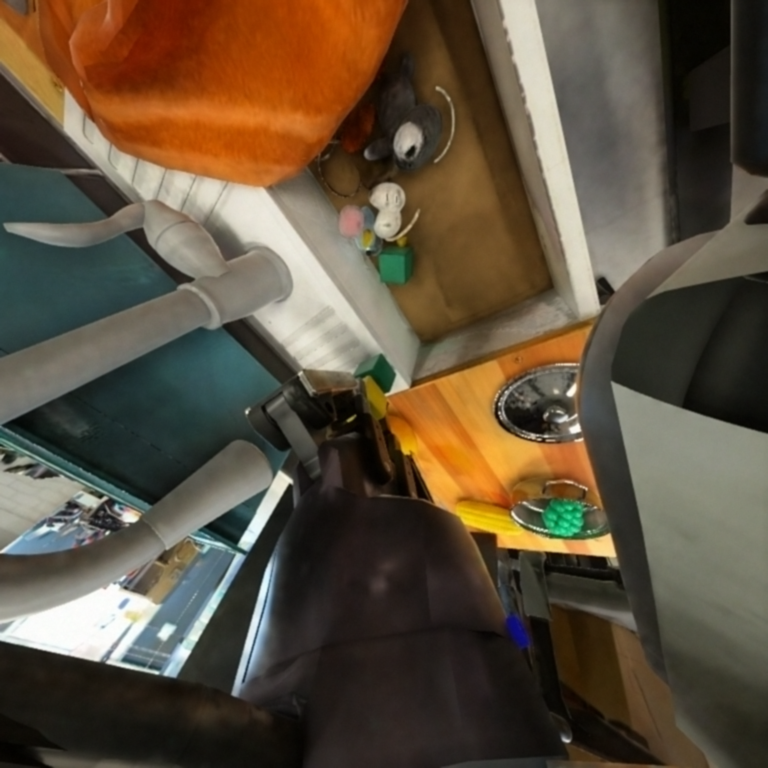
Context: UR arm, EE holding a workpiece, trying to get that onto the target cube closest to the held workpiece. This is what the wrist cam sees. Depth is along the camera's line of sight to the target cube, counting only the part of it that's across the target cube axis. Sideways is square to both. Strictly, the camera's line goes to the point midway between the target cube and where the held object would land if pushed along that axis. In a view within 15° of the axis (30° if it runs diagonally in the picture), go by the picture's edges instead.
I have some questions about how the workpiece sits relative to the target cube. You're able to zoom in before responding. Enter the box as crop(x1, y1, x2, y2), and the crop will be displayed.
crop(300, 340, 400, 440)
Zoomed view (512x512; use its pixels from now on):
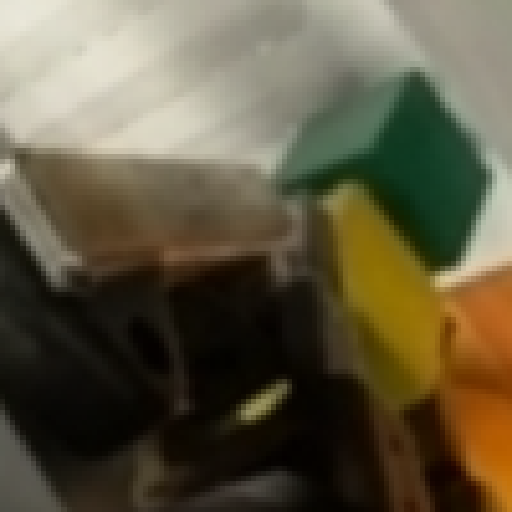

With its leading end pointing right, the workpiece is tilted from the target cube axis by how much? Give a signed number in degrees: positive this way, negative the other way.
-7

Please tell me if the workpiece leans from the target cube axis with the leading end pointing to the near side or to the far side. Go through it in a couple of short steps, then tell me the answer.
If it were straight, the workpiece would be seen about 48° from end-on
It's seen about 35° from end-on
Its back end leans 48 - 35 = 13° to the near side, so its leading end points to the far side
Final answer: far side

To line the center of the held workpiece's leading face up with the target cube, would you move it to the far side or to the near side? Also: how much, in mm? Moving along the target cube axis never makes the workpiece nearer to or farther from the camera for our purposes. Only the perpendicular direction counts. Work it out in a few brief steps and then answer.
Leading end at (336, 274), target cube at (356, 236)
Gap along the axis ≈ 10.8 mm
Pushed straight on, it lands at (356, 236)
Its miss has a component of 0.2 px to the near side
Scale that way ≈ 3.79 px/mm
Offset = 0.2 / 3.79 = 0.1 mm
Final answer: 0.1 mm to the far side
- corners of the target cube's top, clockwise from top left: (251, 200), (372, 152), (462, 273), (342, 310)
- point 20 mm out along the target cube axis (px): (318, 310)
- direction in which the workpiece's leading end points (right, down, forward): [0.08, -0.52, 0.85]
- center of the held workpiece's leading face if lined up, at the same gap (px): (336, 275)
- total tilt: 15°
